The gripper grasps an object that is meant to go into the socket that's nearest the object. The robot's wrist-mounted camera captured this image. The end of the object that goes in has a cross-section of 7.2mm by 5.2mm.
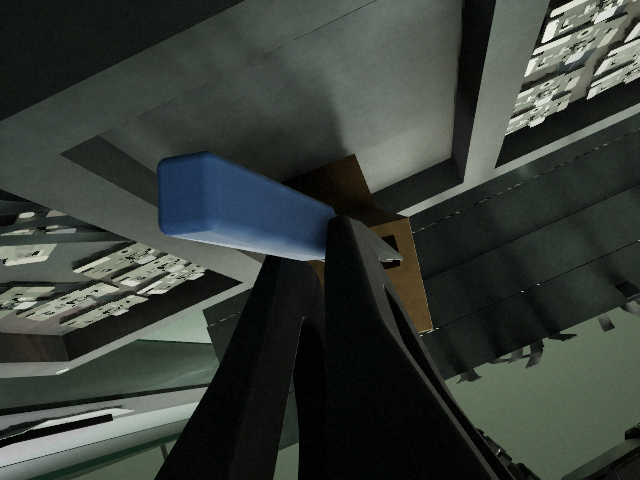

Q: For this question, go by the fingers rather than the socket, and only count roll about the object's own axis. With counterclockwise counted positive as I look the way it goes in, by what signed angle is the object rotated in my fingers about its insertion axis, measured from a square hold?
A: -15.9°
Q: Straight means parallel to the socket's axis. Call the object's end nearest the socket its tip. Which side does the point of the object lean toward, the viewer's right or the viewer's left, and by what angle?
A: The viewer's right, 25.6°
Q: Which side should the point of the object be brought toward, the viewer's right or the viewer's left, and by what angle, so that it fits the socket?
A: The viewer's left, 25.6°
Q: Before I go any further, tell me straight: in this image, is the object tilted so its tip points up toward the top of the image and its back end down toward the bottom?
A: No
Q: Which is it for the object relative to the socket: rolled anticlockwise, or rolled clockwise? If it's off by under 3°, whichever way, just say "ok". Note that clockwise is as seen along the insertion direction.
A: clockwise
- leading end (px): (397, 258)
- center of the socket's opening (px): (379, 254)
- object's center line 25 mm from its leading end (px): (374, 251)
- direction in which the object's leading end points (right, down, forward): [0.35, 0.10, 0.93]
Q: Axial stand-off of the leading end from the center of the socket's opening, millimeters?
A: Unclear from nearly end-on: about 1 to 20 mm. A side view would settle it.
